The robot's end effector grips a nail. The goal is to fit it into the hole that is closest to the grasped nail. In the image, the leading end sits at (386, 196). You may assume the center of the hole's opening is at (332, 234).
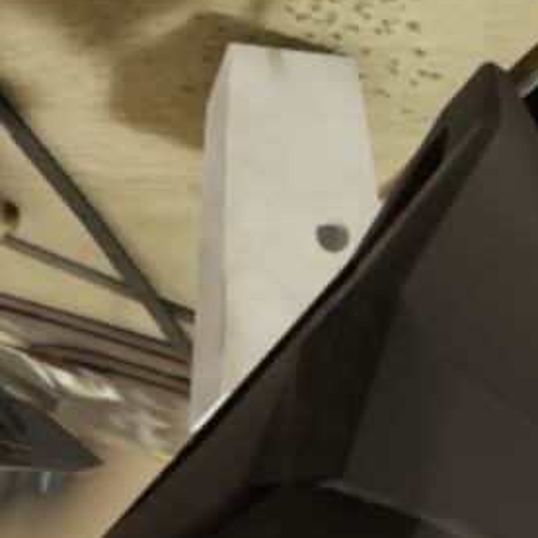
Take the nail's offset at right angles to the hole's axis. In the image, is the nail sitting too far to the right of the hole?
Yes
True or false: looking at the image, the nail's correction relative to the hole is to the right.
False
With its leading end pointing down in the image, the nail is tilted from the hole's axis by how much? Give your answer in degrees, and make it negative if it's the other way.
-3
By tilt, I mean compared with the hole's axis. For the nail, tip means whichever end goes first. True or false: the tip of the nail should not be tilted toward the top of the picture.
True
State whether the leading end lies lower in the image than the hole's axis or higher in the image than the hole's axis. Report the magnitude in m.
0.0042 m lower
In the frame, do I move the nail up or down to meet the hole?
up
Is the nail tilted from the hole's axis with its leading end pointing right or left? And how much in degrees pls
3° left
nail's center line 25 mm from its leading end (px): (443, 146)
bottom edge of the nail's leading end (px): (386, 208)
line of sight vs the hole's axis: 29°
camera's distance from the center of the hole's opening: 16.3 cm
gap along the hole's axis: 0.0315 m
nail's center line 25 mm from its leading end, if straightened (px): (437, 138)
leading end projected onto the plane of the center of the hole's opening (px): (337, 252)
